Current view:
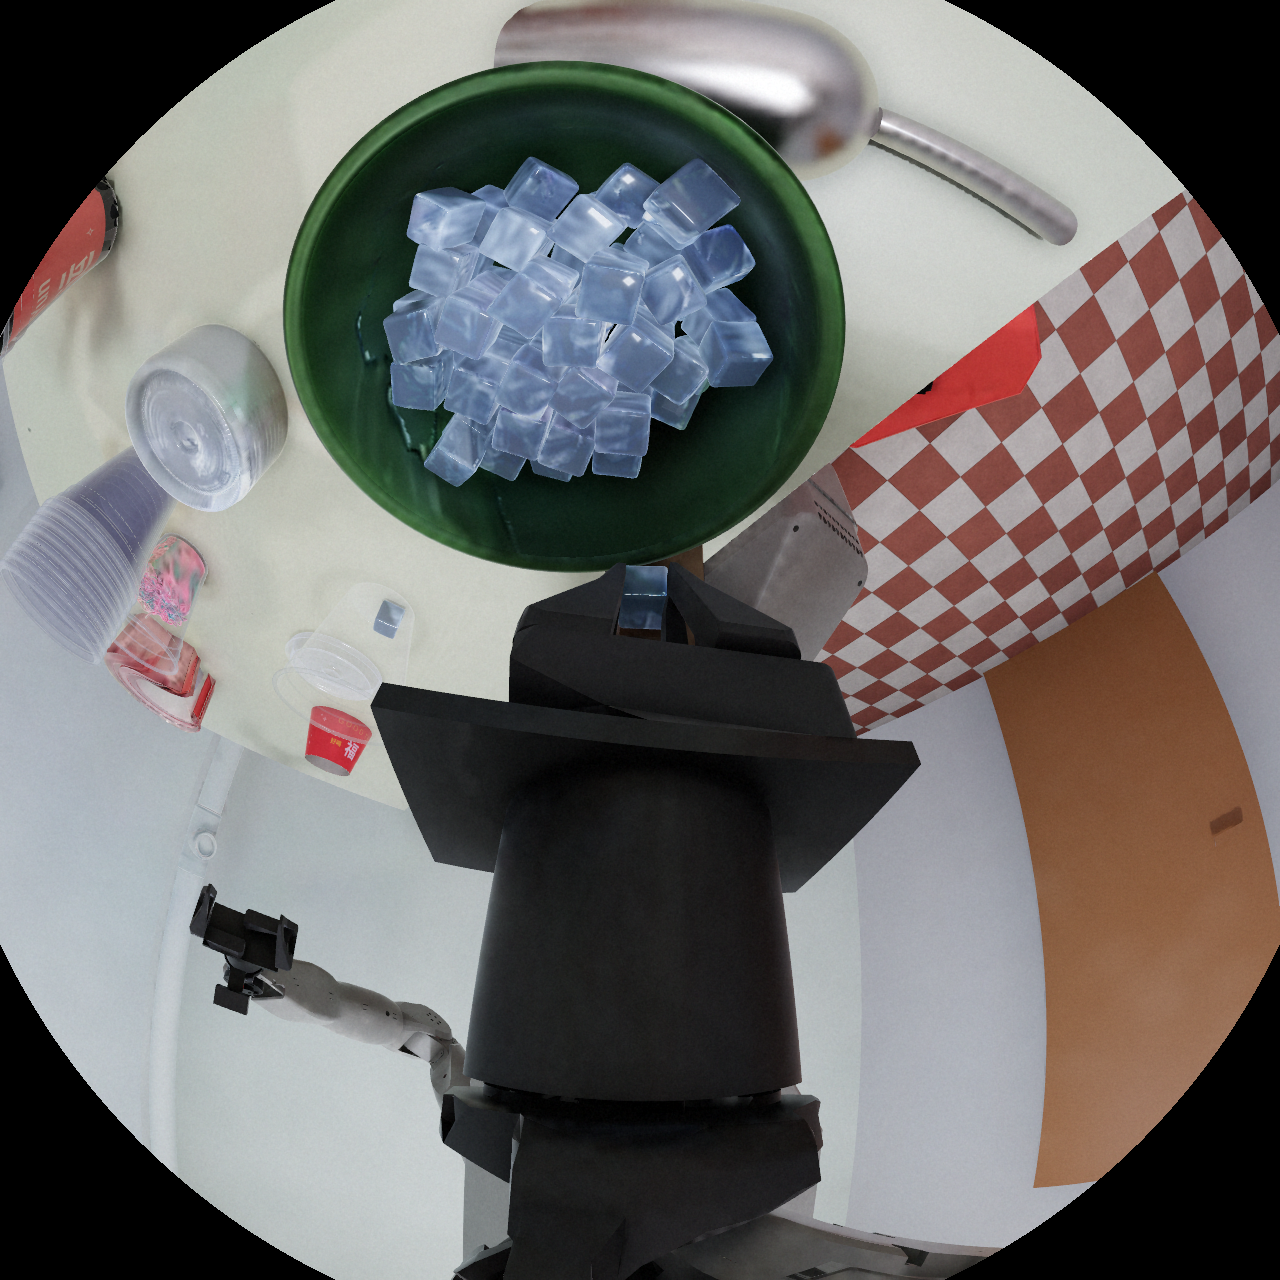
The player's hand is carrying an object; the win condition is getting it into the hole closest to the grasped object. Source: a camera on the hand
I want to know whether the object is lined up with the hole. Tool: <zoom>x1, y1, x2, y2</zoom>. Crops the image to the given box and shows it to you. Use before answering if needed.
<zoom>600, 550, 710, 660</zoom>
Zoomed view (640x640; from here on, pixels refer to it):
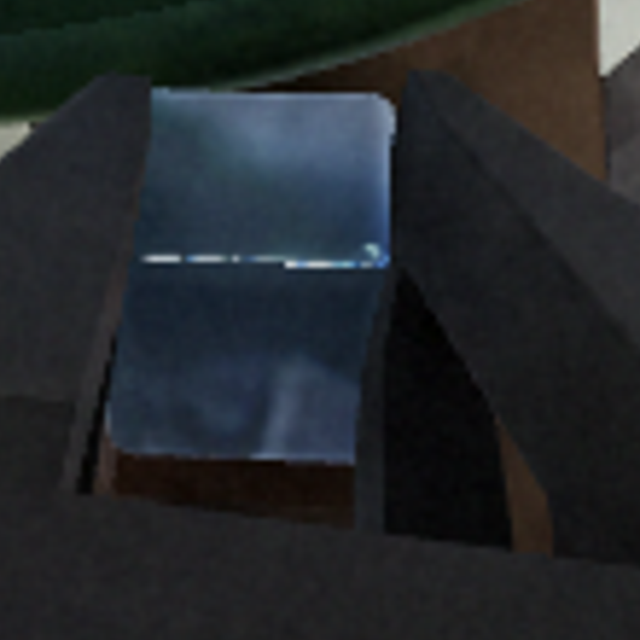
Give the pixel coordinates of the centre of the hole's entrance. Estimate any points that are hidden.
[253, 389]
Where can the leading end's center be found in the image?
[254, 372]
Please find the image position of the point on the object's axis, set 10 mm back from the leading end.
[254, 262]
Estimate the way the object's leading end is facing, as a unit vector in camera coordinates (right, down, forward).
[0.00, 0.66, 0.75]
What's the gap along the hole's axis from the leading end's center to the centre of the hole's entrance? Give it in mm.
2 mm
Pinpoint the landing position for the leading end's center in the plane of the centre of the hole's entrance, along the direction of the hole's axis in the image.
[253, 391]
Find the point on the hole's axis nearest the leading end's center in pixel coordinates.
[254, 369]
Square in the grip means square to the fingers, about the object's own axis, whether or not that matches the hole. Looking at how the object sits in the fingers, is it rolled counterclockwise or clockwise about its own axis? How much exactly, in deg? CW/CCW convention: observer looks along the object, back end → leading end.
0°
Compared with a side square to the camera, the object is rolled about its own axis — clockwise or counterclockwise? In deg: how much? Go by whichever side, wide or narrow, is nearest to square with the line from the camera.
Clockwise, 2°
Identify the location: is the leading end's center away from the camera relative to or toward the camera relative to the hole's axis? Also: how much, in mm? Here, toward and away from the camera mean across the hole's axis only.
0 mm
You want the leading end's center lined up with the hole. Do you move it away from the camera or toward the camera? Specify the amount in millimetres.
0 mm
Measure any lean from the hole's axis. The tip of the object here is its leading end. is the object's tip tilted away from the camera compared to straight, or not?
no
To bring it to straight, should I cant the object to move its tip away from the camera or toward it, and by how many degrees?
Tip away from the camera, 5°
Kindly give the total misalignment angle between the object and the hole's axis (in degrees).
5°
